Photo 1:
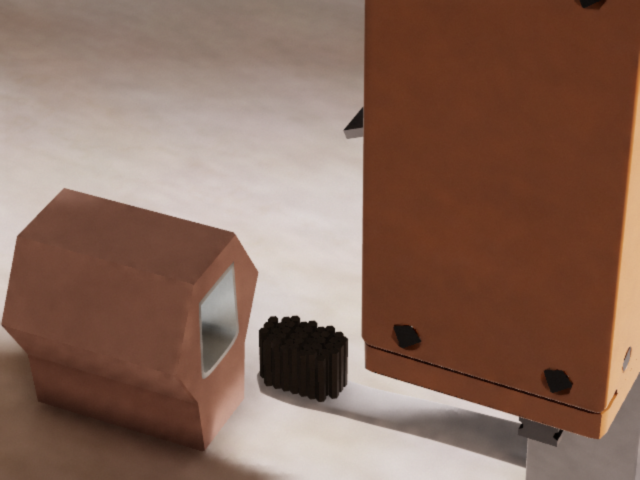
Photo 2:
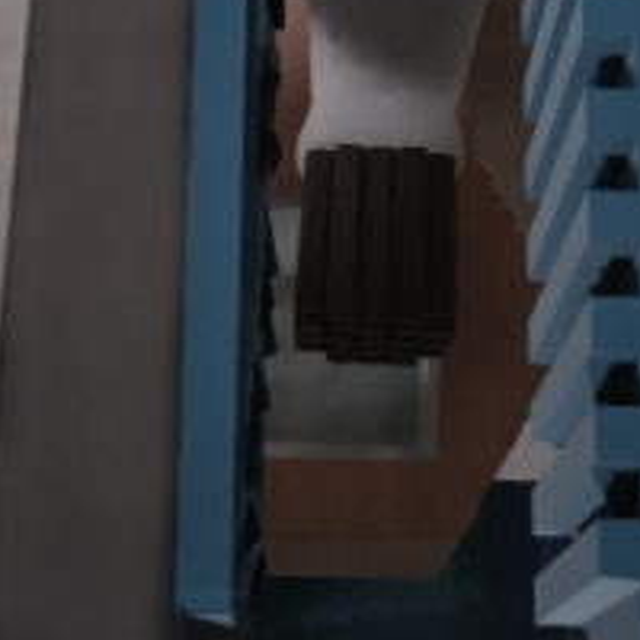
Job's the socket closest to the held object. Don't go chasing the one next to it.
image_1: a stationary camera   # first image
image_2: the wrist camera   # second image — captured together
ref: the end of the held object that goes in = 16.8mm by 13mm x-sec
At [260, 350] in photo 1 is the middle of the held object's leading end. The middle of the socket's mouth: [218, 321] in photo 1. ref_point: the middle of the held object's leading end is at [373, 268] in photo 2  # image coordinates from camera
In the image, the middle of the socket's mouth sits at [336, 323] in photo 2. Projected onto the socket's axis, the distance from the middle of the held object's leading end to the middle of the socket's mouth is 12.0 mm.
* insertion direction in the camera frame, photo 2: [0.02, 0.31, 0.95]
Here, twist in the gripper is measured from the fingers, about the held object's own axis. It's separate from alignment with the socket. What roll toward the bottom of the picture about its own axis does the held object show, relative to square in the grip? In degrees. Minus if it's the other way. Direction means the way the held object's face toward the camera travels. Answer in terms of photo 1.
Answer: -2
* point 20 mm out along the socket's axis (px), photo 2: [336, 276]
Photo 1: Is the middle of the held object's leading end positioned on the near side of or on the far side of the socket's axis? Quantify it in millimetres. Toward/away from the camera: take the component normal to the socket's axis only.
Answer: 0.6 mm to the near side
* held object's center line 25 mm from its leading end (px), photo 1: [359, 379]
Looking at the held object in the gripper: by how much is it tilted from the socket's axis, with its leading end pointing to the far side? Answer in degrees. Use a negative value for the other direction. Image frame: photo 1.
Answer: 0
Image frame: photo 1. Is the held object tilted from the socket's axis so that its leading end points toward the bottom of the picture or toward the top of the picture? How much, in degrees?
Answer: 1 deg up
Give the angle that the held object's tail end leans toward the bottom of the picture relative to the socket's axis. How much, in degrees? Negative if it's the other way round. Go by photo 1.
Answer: +1
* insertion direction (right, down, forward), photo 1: [-0.91, -0.24, 0.35]
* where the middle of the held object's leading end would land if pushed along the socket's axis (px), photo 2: [371, 297]
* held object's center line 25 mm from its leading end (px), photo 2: [381, 192]
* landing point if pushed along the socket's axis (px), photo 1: [213, 337]
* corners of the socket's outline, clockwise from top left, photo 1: [233, 266], [237, 335], [204, 377], [199, 307]
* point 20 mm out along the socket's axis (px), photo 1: [296, 343]
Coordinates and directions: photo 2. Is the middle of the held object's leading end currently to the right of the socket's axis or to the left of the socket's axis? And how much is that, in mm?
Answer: 3.0 mm right
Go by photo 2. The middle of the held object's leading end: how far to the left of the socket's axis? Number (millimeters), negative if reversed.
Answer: -3.0
